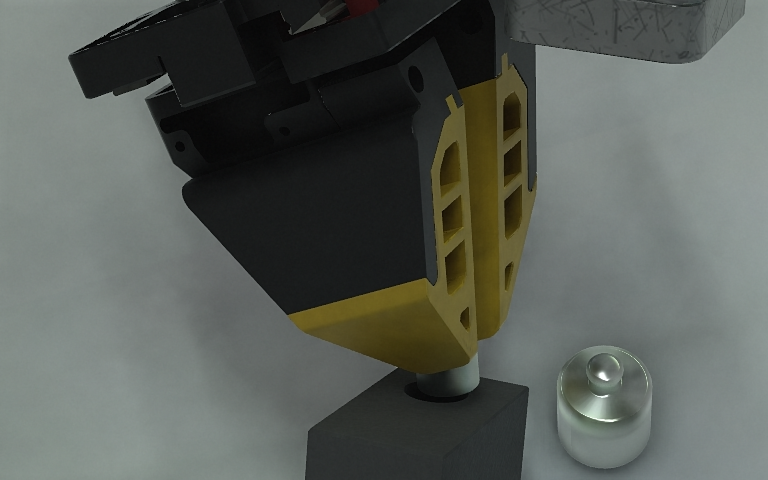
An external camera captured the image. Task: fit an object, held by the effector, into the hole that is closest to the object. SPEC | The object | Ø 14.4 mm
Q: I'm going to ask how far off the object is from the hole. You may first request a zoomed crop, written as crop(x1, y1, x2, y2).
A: crop(390, 310, 530, 450)
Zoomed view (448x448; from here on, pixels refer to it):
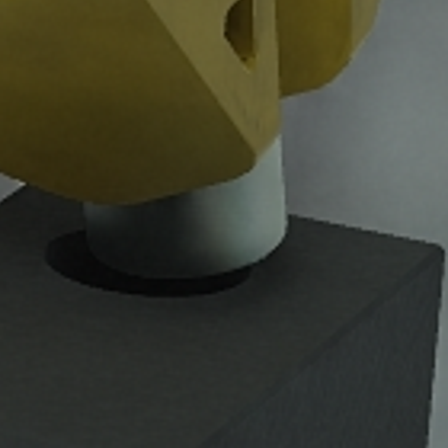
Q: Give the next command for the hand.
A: Swing the object's rear end 9 degrees right and 5 degrees to the far side, pivoting on its leading end. Move the object 2.8 mm left and 0.7 mm to the far side. Then slide it straight in.
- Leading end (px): (187,241)
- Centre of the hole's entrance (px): (147,261)
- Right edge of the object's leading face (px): (287,235)
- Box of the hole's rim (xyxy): [43, 226, 251, 297]
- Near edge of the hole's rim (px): (144,296)
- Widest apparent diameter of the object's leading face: 198 px
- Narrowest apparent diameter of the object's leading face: 80 px
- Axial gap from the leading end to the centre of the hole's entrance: 2.0 mm
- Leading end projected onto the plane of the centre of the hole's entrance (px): (185,267)
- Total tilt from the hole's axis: 10 degrees
